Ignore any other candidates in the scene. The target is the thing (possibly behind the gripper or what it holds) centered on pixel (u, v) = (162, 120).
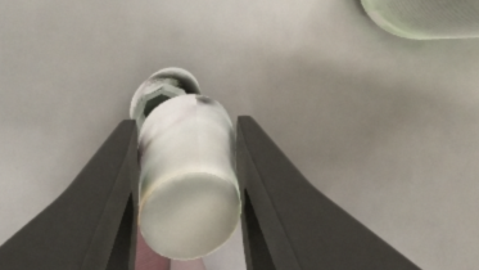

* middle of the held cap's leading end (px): (185, 135)
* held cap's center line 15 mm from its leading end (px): (187, 171)
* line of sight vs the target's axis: 8.0°
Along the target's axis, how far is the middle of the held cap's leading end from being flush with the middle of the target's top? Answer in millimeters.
Hard to tell from nearly end-on: probably 14 to 30 mm. A look from the side would settle it.
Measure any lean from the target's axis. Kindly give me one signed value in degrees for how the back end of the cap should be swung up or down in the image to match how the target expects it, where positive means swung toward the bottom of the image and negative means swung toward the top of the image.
-18.4°
